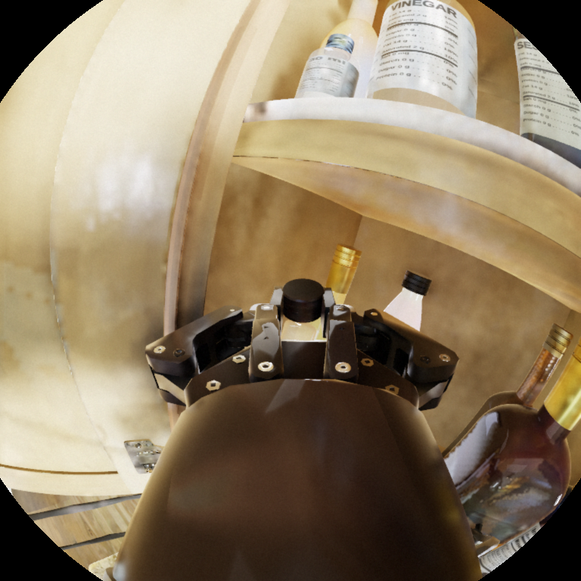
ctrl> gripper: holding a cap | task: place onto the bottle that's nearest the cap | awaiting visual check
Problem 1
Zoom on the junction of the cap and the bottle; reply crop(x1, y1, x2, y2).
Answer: crop(250, 250, 350, 350)
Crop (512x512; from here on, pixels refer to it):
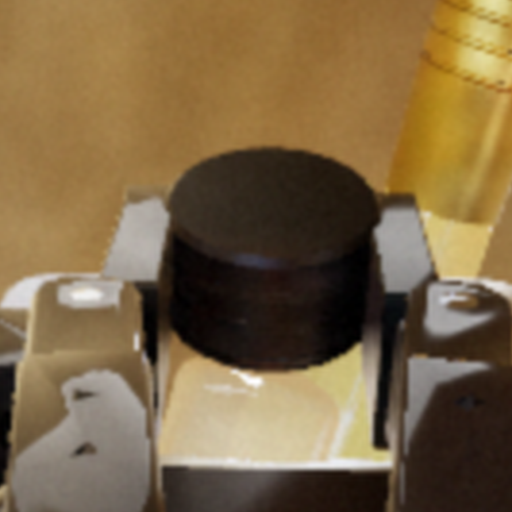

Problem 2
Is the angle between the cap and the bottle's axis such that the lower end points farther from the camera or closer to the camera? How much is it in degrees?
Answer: farther, 15 degrees

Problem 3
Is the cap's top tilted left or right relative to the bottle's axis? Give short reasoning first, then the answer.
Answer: Lower end at [269, 306]
10 mm back along its center line: [271, 248]
If it were straight, that would be at [288, 243]
The difference has a component of 14.5 px left
At about 7.22 px/mm, that's 14.5 / 7.22 = 2.0 mm
Its top leans asin(2.0 / 10) = 12° that way, so its lower end points right
Answer: left

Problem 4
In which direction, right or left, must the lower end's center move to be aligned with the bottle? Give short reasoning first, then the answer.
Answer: Lower end at [269, 306], bottle at [258, 395]
Gap along the axis ≈ 14.3 mm
Pushed straight on, it lands at [243, 392]
Its miss has a component of 15.7 px left
Scale that way ≈ 6.81 px/mm
Offset = 15.7 / 6.81 = 2.3 mm
Answer: right
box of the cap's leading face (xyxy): [165, 248, 373, 374]
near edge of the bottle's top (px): [247, 435]
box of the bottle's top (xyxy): [177, 353, 339, 442]
